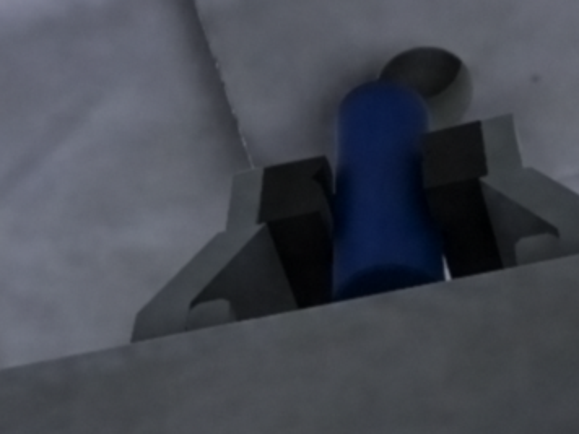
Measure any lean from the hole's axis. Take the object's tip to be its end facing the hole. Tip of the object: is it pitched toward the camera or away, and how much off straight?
Toward, 4.8°
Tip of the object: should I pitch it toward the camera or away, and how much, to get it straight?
Away, 4.8°
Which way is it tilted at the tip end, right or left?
right
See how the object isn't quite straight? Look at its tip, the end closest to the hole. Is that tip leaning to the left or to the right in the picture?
Right
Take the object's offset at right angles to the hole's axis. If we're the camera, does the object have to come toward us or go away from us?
toward us
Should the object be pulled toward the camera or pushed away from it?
pulled
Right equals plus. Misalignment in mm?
-8 mm
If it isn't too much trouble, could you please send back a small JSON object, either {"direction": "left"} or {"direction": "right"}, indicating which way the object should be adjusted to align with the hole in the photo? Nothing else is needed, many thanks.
{"direction": "right"}
